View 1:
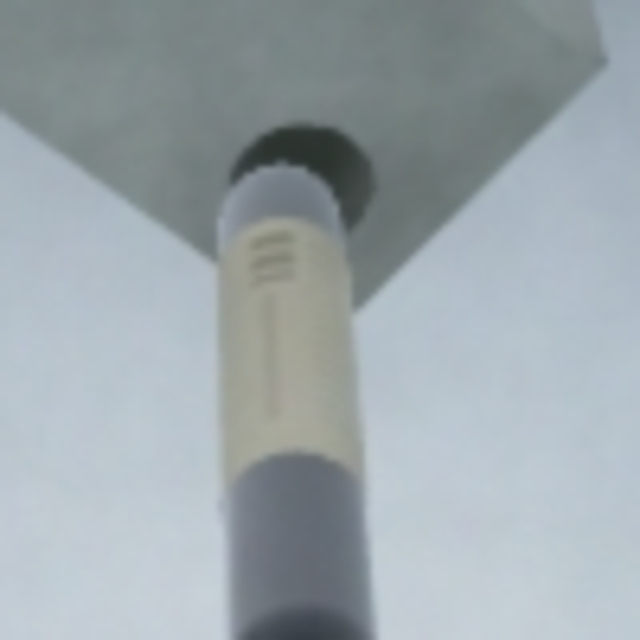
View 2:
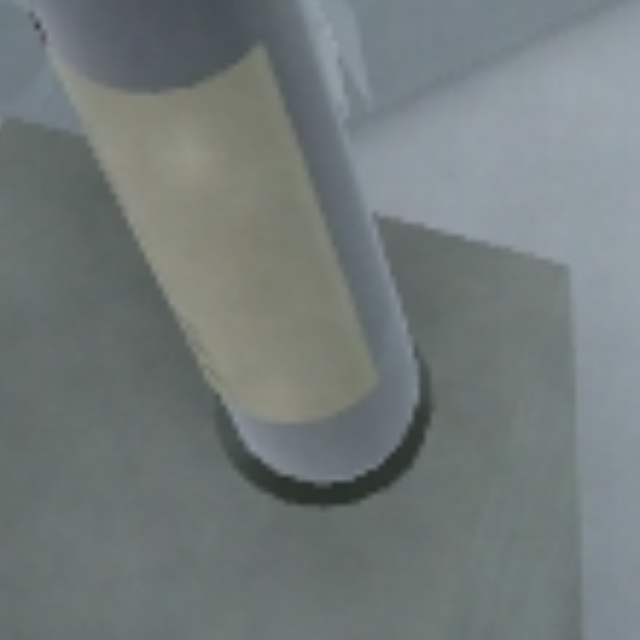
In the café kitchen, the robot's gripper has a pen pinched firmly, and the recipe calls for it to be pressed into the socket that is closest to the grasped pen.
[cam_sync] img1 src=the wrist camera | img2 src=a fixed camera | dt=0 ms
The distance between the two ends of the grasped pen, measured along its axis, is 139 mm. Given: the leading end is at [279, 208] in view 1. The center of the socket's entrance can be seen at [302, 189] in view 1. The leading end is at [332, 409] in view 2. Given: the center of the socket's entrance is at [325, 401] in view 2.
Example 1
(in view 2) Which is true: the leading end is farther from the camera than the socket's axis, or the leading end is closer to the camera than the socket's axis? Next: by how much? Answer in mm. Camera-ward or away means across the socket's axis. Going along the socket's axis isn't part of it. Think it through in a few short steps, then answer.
View 2: leading end at [332, 409], socket at [325, 401]
View 1: leading end at [279, 208], socket at [302, 189]
Let g be the gap along the axis, d the offset away from view 2's camera, and s the offset to the right in view 2
s ≈ 0.2 mm
In view 2 it looks -0.5 mm out along the axis: 0.41 g + 0.91 d = -0.5
In view 1 it looks -1.9 mm across the axis (right is positive): 0.97 d - 0.24 s = -1.9
Solving: g = 3.0 mm, d = -1.9 mm
So: 1.9 mm closer

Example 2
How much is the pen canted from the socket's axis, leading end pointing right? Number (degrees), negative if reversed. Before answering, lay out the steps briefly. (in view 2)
Leading end at [332, 409]
30 mm back along its center line: [225, 140]
If it were straight, that would be at [267, 117]
The difference has a component of 46.1 px left
At about 23.97 px/mm, that's 46.1 / 23.97 = 1.9 mm
Its back end leans asin(1.9 / 30) = 4° that way, so its leading end points right
So: 4
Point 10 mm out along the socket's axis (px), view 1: [307, 257]
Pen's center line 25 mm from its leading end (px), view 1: [288, 371]
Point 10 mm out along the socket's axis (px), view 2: [306, 318]
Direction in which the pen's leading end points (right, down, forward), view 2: [0.13, 0.44, 0.89]
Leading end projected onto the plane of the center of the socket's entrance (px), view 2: [337, 432]
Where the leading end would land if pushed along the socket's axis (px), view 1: [278, 188]
